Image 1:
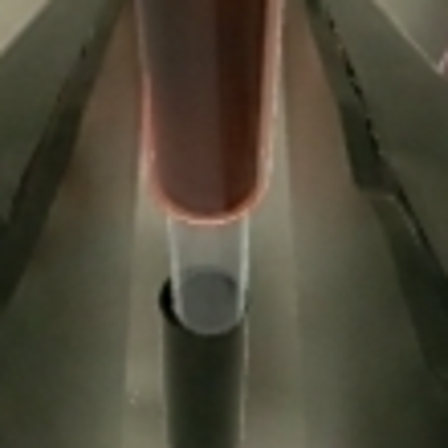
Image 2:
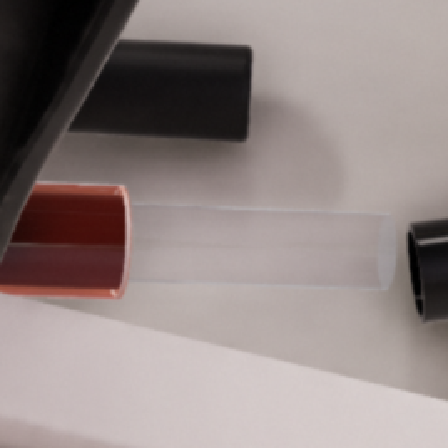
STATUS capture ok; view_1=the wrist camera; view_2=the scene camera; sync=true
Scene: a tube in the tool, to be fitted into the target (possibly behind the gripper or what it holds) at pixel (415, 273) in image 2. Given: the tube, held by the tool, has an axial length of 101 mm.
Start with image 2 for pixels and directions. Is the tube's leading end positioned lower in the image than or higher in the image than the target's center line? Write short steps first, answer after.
Leading end at x=386, y=251, target at x=415, y=273
Gap along the axis ≈ 3.6 mm
Pushed straight in, it lands at x=413, y=248
Its miss has a component of 25.5 px toward the top of the picture
Scale that way ≈ 7.5 px/mm
Offset = 25.5 / 7.5 = 3.4 mm
So: Higher
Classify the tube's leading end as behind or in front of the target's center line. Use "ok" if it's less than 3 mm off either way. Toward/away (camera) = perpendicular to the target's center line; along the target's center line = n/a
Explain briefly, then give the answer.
Image 2: leading end at x=386, y=251, target at x=415, y=273
Image 1: leading end at x=209, y=302, target at x=203, y=298
Let g be the gap along the axis, d the offset away from image 2's camera, and s the offset downward in image 2
s ≈ -3.4 mm
In image 2 it looks 3.4 mm out along the axis: 0.99 g + 0.11 d = 3.4
In image 1 it looks 0.9 mm across the axis (right is positive): 0.75 d - 0.66 s = 0.9
Solving: g = 3.6 mm, d = -1.8 mm
So: ok
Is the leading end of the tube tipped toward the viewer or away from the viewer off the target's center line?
Away
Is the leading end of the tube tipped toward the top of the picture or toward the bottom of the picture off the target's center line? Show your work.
Leading end at x=386, y=251
50 mm back along its center line: x=14, y=238
If it were straight, that would be at x=13, y=301
The difference has a component of 61.8 px toward the top of the picture
At about 7.67 px/mm, that's 61.8 / 7.67 = 8.1 mm
Its back end leans asin(8.1 / 50) = 9° that way, so its leading end points toward the bottom of the picture
So: Down
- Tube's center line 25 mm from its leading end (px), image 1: x=208, y=218
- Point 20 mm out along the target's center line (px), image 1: x=203, y=207
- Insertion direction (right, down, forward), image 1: [-0.03, 0.83, 0.56]
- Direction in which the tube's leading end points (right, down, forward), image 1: [-0.03, 0.69, 0.73]
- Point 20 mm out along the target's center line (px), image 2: x=267, y=293
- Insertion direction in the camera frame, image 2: [0.99, -0.13, 0.10]
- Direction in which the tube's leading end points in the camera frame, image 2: [0.97, 0.04, 0.25]
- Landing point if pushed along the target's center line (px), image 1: x=209, y=317
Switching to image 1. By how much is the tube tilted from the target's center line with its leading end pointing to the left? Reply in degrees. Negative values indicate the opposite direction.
-1
